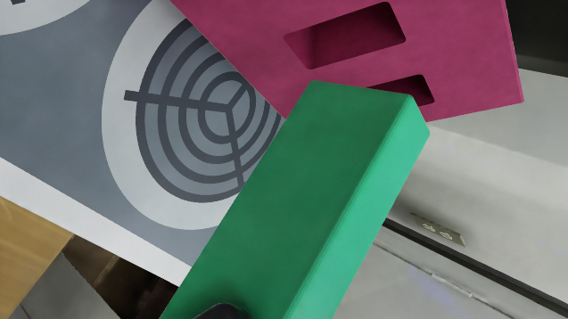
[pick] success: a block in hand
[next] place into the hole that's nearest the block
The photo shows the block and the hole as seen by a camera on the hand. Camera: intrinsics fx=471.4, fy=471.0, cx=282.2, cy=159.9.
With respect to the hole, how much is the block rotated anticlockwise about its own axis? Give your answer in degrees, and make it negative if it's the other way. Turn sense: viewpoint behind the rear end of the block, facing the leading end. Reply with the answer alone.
2
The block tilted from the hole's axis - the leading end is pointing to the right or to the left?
right
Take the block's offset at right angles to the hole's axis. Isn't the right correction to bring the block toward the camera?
No
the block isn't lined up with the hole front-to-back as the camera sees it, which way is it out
forward, toward the camera
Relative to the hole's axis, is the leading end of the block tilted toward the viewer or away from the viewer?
toward
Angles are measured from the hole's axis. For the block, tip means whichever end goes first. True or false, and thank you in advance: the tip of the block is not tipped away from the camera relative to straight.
True
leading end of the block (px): x=369, y=103
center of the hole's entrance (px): x=343, y=38
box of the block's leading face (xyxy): [310, 77, 433, 132]
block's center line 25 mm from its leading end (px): x=316, y=193
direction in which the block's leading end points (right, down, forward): [0.51, -0.82, 0.26]
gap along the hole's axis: 24.3 mm
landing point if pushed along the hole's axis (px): x=368, y=26
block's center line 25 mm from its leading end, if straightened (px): x=370, y=202
